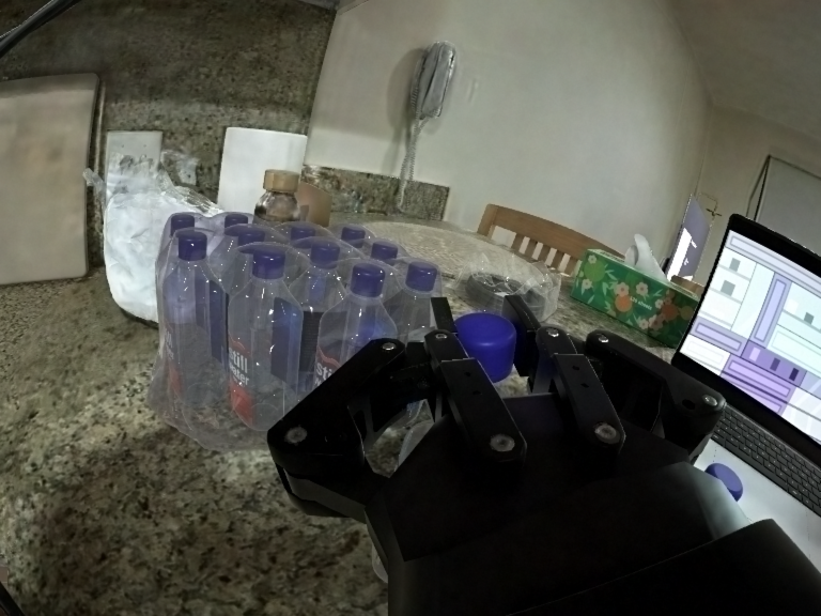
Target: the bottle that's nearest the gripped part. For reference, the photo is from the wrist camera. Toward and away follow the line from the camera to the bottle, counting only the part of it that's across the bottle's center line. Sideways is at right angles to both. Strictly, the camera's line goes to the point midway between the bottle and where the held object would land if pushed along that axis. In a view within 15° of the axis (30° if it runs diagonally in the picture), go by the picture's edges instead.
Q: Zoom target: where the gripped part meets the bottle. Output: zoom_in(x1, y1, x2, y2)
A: zoom_in(390, 280, 550, 440)
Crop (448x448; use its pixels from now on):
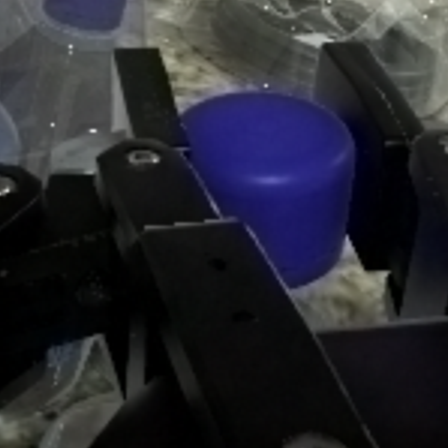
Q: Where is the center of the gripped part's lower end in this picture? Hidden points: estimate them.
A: (254, 237)
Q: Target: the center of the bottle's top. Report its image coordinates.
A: (273, 317)
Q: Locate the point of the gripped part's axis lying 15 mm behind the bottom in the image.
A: (260, 157)
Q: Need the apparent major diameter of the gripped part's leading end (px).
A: 180
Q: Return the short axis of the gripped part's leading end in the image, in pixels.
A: 104
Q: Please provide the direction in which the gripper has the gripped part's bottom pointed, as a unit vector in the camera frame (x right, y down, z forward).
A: [0.04, 0.90, 0.44]
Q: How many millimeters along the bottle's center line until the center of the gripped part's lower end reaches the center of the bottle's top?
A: 17.7 mm
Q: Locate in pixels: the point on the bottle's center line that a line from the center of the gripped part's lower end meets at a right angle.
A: (307, 234)
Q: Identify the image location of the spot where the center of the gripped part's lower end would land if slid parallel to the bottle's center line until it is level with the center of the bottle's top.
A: (221, 323)
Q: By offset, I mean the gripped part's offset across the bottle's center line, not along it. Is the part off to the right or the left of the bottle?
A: It's off to the left.
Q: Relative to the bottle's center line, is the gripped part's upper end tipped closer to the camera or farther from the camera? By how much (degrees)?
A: 8° closer
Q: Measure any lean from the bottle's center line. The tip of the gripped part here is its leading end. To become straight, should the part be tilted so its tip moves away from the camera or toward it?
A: It should be tilted so its tip moves toward the camera.
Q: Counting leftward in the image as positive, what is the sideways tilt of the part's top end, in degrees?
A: 13°
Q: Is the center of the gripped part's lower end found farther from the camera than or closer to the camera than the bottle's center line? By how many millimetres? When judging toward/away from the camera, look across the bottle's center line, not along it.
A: 7.7 mm closer
